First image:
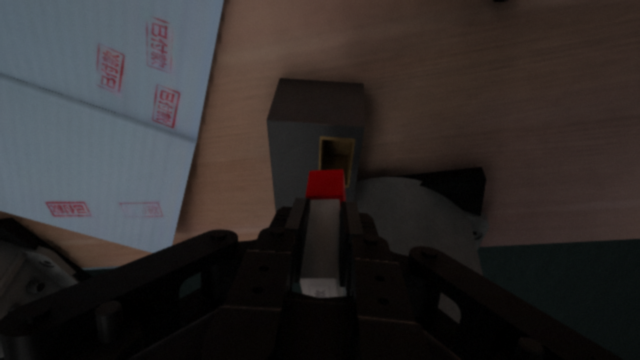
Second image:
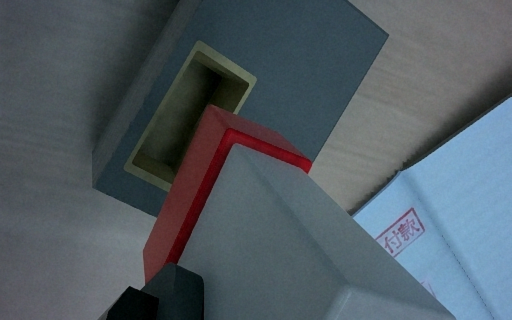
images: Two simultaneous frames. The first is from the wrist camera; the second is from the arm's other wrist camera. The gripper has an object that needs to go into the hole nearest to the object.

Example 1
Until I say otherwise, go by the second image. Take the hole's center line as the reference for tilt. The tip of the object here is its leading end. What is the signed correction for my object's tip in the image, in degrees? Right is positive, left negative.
-4°

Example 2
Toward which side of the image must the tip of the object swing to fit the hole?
Left

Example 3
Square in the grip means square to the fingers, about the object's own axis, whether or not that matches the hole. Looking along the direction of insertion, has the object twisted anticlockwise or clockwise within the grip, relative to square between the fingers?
anticlockwise

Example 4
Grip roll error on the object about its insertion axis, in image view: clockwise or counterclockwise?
counterclockwise

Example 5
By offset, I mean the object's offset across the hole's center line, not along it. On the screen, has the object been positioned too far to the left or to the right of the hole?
It has been positioned too far to the left.

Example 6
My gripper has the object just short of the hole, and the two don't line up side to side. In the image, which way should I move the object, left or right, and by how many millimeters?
Right, 3.7 mm

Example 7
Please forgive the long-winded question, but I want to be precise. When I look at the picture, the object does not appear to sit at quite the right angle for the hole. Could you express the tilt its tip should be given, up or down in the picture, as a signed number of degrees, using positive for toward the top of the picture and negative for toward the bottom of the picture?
-5°

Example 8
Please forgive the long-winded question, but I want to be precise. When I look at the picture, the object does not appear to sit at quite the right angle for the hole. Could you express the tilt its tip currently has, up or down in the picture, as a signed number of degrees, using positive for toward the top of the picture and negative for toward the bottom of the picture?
+5°

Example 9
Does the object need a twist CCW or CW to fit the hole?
It needs an 8° twist CW.

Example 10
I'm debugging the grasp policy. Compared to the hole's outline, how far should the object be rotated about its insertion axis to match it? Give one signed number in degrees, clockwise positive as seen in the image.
8°

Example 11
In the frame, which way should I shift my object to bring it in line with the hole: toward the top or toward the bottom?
top
